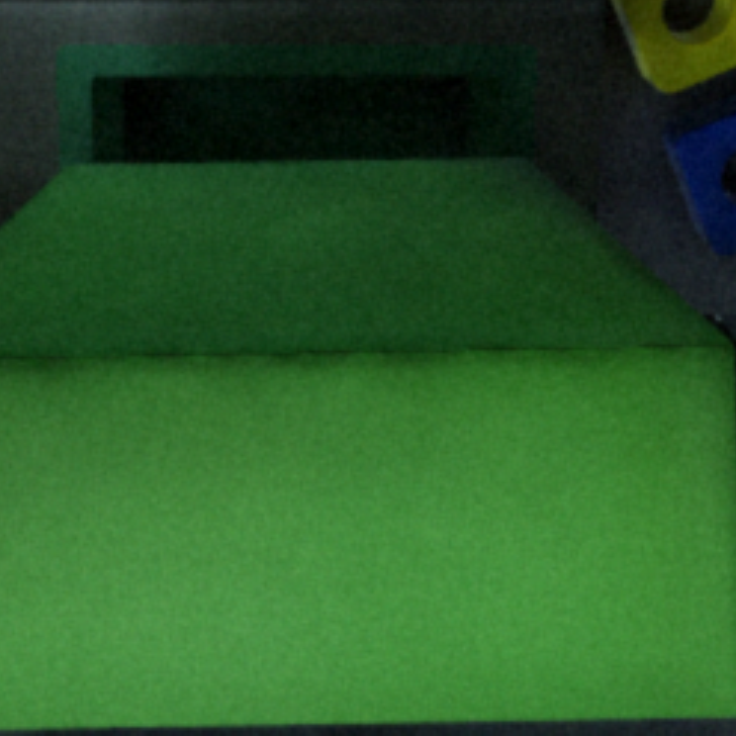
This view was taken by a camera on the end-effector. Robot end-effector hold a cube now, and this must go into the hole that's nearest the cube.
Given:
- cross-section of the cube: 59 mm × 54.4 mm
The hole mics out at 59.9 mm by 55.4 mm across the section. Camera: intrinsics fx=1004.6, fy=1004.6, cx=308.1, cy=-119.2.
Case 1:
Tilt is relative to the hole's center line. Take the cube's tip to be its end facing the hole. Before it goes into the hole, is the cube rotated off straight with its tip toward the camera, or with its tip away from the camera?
It's rotated with its tip away from the camera.

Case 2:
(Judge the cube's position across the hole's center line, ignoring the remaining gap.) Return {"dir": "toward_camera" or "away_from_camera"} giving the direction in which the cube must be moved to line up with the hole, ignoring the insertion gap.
{"dir": "toward_camera"}
